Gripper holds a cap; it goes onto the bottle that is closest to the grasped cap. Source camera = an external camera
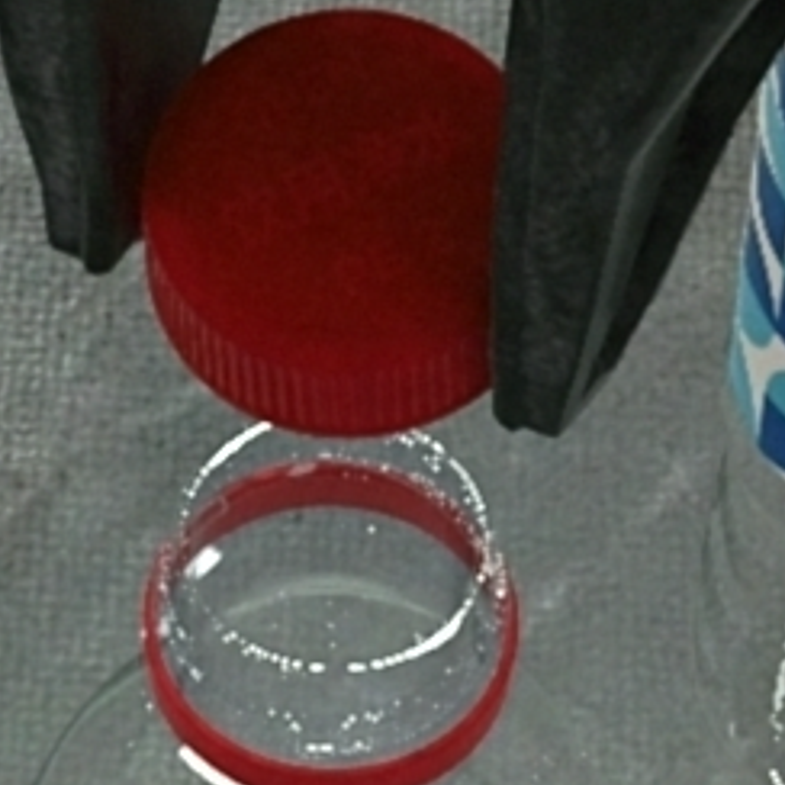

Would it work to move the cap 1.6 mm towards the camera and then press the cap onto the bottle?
No. Tilt the cap's top 4° right and 9° away from the camera, pivoting on its lower end. Then make that move, and slide it straight on.

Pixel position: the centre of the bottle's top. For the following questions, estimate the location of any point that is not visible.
[334, 538]

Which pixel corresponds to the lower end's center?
[352, 252]

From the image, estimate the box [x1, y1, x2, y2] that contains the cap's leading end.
[147, 71, 559, 439]

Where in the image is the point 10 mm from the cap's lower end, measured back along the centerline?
[346, 185]

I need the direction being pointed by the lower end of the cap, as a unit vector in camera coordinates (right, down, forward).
[0.05, 0.44, 0.90]

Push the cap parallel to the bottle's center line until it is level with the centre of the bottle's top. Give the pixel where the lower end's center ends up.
[341, 520]

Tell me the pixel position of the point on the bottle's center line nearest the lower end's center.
[345, 270]

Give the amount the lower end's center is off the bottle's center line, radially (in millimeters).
1.6
